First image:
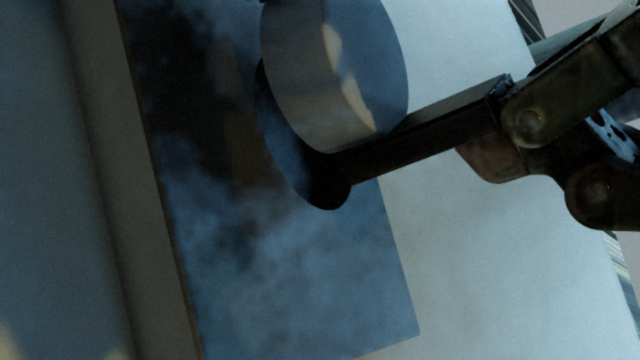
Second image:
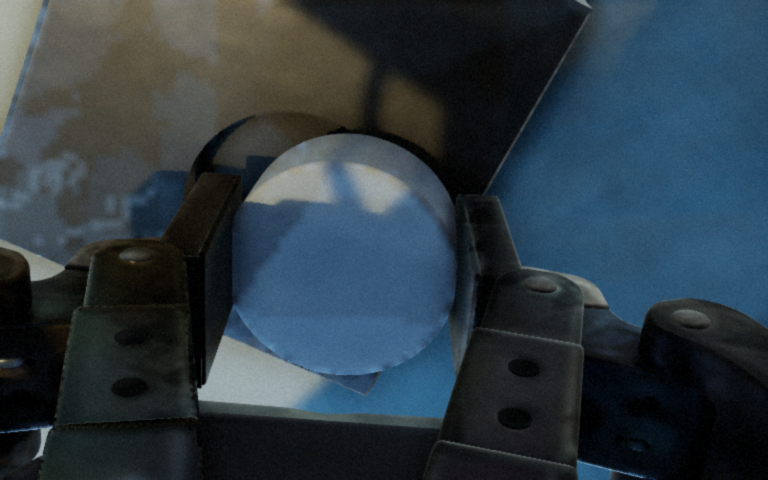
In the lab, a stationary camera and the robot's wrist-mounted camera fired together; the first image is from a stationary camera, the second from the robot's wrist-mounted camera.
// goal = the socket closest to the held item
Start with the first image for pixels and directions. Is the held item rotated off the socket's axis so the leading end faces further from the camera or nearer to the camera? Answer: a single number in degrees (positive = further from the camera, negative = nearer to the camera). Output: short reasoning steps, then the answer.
Leading end at [310, 70]
10 mm back along its center line: [347, 57]
If it were straight, that would be at [346, 54]
The difference has a component of 0.5 px nearer to the camera
At about 1.76 px/mm, that's 0.5 / 1.76 = 0.3 mm
Its back end leans asin(0.3 / 10) = 2° that way, so its leading end points further from the camera
Final answer: 2

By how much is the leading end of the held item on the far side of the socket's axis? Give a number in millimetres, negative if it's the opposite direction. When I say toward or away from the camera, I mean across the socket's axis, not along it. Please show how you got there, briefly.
The first image: leading end at [310, 70], socket at [307, 128]
The second image: leading end at [351, 238], socket at [290, 215]
Let g be the gap along the axis, d the offset away from the first image's camera, and s the offset downward in the first image
s ≈ -12.0 mm
In the first image it looks 5.6 mm out along the axis: 0.89 g + 0.46 d + 0.02 s = 5.6
In the second image it looks 0.5 mm out along the axis: 0.42 g + 0.89 d + 0.16 s = 0.5
Solving: g = 6.8 mm, d = -0.5 mm
Final answer: -0.5

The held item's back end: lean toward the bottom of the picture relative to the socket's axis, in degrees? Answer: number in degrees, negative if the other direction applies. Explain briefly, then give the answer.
Leading end at [310, 70]
10 mm back along its center line: [347, 57]
If it were straight, that would be at [346, 54]
The difference has a component of 3.0 px toward the bottom of the picture
At about 4.47 px/mm, that's 3.0 / 4.47 = 0.7 mm
Its back end leans asin(0.7 / 10) = 4° that way, so its leading end points toward the top of the picture
Final answer: 4
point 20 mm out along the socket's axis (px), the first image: [380, 98]
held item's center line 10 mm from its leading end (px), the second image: [343, 260]
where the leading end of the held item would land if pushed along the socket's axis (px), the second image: [353, 222]
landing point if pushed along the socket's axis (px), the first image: [286, 81]
